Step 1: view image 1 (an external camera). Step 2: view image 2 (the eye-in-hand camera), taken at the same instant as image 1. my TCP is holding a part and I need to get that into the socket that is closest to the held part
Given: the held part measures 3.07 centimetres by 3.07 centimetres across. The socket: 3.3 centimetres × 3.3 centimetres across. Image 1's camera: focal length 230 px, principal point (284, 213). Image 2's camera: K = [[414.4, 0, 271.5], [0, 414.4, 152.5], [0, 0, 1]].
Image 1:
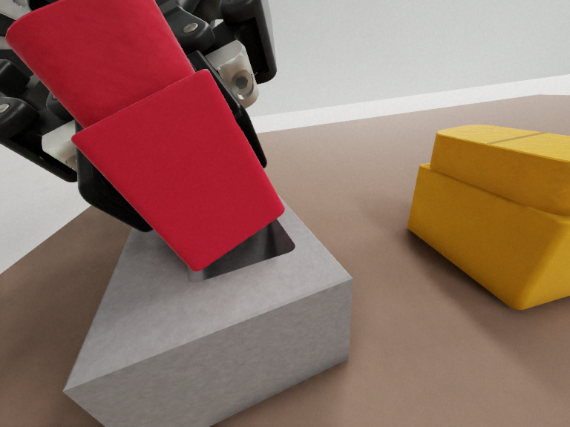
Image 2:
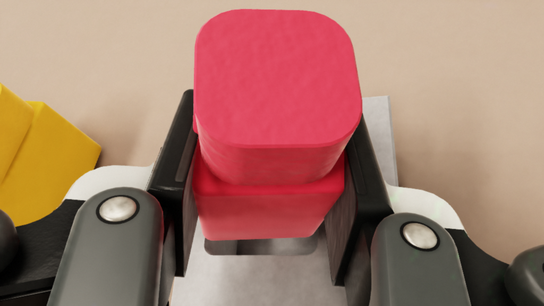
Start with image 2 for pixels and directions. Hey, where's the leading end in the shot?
(257, 185)
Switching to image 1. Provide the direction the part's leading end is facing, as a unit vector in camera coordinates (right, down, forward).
[0.41, 0.76, 0.50]
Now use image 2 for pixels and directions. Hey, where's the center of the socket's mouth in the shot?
(261, 199)
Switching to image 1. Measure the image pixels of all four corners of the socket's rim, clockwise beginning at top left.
(187, 227), (267, 206), (298, 249), (187, 285)
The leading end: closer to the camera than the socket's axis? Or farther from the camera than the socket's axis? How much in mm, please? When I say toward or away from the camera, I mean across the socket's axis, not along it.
closer, 1.5 mm
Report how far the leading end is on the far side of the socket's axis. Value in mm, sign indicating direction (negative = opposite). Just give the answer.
-1.5
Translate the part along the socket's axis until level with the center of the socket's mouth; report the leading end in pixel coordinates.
(235, 239)
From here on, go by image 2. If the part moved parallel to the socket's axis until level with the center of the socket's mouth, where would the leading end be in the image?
(263, 194)
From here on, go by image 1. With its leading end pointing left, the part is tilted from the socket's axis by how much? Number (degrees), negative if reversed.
-18
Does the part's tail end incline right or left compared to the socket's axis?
left
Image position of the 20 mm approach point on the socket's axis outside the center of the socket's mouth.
(222, 184)
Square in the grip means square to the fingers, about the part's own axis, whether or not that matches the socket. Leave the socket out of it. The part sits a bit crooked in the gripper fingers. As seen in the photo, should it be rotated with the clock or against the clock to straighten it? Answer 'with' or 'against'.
with
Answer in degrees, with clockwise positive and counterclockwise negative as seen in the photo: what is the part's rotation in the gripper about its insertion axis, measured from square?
-7°
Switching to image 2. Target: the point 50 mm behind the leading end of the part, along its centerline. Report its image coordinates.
(274, 89)
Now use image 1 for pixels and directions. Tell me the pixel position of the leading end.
(231, 221)
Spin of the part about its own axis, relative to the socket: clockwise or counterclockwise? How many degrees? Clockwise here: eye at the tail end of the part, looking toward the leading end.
counterclockwise, 6°
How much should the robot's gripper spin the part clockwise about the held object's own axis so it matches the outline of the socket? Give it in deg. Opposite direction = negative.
6
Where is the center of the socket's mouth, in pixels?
(236, 237)
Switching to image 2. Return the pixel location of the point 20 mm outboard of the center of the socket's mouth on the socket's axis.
(242, 171)
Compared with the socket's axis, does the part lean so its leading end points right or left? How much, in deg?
left, 18°
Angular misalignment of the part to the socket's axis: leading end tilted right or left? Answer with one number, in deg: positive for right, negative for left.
-18
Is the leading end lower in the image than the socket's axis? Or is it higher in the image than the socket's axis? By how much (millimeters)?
higher, 1.5 mm
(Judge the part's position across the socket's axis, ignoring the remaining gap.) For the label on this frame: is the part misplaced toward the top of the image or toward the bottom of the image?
Top
